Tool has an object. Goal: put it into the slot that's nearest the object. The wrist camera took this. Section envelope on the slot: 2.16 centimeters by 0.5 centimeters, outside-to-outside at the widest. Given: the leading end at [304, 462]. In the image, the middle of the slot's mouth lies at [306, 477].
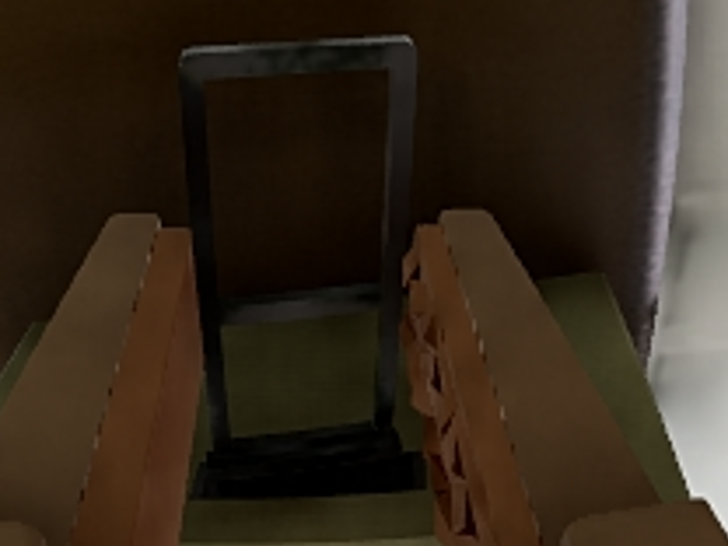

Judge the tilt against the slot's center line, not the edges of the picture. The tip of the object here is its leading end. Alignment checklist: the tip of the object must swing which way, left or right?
right
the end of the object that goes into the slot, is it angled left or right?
left
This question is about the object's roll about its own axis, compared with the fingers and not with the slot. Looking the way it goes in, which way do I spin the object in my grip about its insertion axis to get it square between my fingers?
Clockwise
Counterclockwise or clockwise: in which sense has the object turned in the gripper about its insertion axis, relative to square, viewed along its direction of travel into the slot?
Counterclockwise
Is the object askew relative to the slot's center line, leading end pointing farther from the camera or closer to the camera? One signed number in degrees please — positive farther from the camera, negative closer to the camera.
3
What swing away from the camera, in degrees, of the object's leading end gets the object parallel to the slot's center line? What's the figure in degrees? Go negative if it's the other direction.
-3
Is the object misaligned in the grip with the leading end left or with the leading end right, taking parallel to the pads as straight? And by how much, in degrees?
0°
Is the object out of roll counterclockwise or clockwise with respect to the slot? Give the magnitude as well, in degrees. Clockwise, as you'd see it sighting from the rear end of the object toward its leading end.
Counterclockwise, 15°
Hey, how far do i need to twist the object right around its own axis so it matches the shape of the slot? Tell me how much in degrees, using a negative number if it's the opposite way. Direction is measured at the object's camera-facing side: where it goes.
-15
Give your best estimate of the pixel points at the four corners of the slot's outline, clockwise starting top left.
[209, 463], [413, 453], [414, 489], [200, 497]
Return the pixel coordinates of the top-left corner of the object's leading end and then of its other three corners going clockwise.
[207, 464], [394, 440], [400, 457], [209, 482]
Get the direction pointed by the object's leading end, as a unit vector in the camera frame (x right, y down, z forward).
[0.00, 0.92, 0.39]
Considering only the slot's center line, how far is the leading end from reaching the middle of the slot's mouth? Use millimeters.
2.4 mm
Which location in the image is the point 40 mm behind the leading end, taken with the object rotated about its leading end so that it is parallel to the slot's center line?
[211, 81]
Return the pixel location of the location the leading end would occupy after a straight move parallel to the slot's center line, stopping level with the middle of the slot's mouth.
[308, 478]
